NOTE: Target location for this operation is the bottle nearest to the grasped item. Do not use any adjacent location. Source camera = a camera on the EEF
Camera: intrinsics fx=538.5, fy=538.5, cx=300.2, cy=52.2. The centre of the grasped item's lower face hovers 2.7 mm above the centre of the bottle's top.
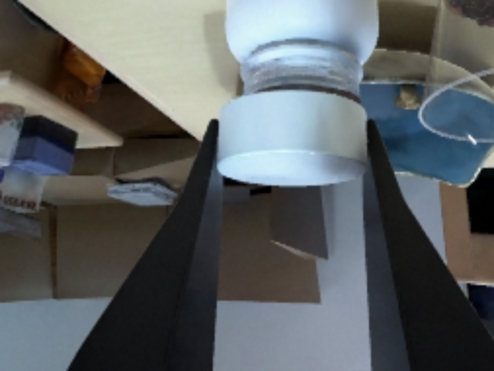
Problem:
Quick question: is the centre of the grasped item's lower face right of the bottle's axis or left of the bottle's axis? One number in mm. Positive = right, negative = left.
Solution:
-2.9

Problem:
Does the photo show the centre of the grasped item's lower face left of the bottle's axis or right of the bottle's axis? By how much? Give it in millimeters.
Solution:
2.9 mm left

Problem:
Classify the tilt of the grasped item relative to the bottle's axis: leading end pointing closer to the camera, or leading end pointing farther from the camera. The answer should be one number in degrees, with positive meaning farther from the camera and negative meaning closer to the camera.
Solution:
-2

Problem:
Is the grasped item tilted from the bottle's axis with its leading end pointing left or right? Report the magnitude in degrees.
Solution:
0°
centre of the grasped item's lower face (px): (292, 115)
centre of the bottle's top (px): (302, 109)
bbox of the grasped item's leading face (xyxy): [219, 89, 365, 136]
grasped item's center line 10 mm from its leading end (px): (292, 148)
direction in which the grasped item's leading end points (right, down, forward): [0.00, -0.91, 0.42]
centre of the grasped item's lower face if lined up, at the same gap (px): (302, 117)
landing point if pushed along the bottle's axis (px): (292, 107)
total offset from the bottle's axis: 3.4 mm
